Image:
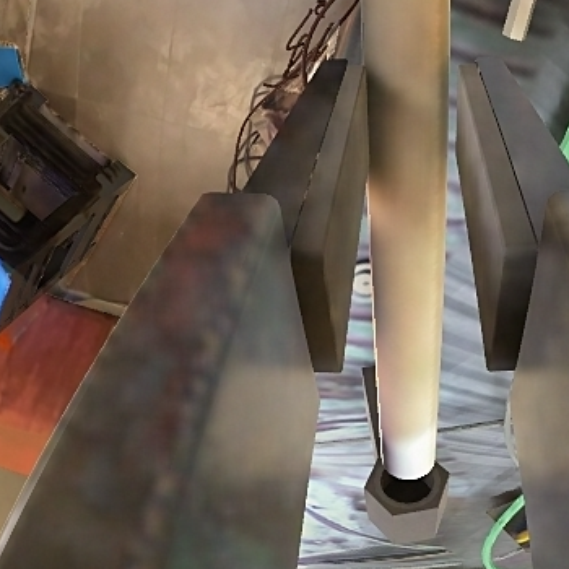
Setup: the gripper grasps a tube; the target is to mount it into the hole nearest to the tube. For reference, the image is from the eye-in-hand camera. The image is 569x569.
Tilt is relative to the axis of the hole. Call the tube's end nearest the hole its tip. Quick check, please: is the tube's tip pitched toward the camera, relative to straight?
Yes

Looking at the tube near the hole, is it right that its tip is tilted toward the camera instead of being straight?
Yes

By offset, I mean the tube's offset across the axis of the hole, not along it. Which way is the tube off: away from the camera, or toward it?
away

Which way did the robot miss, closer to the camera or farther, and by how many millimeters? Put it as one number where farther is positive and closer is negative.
+1.5 mm

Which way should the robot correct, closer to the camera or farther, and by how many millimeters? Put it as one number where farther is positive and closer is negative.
-1.5 mm
